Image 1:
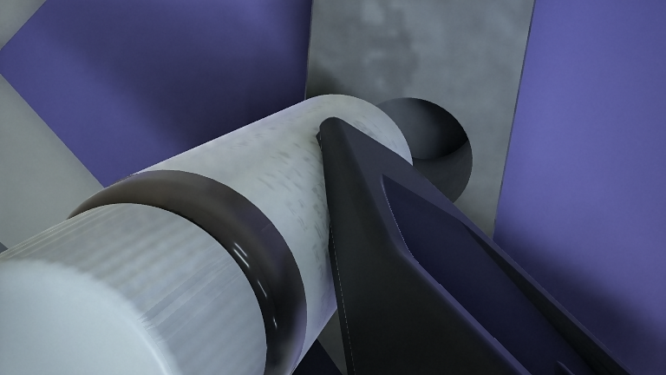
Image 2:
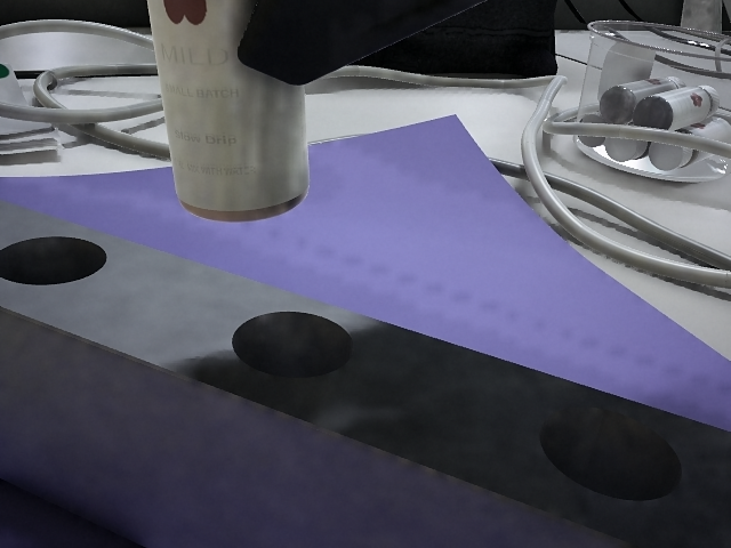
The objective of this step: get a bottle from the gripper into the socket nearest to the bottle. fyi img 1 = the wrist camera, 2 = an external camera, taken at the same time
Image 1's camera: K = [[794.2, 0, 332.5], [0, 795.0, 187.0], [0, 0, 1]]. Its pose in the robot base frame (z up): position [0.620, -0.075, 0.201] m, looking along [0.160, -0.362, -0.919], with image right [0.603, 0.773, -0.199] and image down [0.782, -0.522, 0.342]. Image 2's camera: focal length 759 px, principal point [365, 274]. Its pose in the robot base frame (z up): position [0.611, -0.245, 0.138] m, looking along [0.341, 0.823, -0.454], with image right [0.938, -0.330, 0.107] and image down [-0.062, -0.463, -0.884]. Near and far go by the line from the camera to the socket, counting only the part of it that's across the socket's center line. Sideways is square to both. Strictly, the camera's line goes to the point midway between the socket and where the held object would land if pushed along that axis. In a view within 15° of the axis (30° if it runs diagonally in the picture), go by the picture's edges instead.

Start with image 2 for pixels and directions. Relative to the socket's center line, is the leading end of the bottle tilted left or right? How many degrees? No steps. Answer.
right, 7 degrees

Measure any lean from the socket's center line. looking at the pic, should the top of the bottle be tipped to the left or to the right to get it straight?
right

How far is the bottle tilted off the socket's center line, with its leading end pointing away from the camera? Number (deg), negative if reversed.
1

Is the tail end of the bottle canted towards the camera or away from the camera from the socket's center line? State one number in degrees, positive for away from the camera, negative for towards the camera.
-1

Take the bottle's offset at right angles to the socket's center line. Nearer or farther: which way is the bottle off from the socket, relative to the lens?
Nearer

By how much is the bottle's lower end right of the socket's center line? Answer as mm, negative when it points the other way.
-10.9
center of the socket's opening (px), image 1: [407, 159]
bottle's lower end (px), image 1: [341, 168]
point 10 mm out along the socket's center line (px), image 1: [401, 176]
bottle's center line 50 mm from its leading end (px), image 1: [212, 272]
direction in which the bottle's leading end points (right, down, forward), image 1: [0.26, -0.23, 0.94]
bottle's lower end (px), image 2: [245, 199]
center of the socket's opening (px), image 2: [293, 342]
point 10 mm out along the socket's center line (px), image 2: [296, 300]
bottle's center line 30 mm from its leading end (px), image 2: [227, 29]
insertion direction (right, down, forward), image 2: [-0.11, 0.88, 0.45]
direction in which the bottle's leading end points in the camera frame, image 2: [0.02, 0.88, 0.48]
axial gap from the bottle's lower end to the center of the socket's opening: 32.4 mm
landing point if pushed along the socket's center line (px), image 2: [239, 348]
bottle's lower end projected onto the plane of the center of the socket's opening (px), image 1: [372, 114]

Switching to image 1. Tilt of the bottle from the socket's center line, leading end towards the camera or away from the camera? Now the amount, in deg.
away, 5 degrees

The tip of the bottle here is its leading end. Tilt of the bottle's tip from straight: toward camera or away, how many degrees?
Away, 5°

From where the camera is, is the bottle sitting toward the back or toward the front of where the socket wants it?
front

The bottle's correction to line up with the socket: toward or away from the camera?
Away
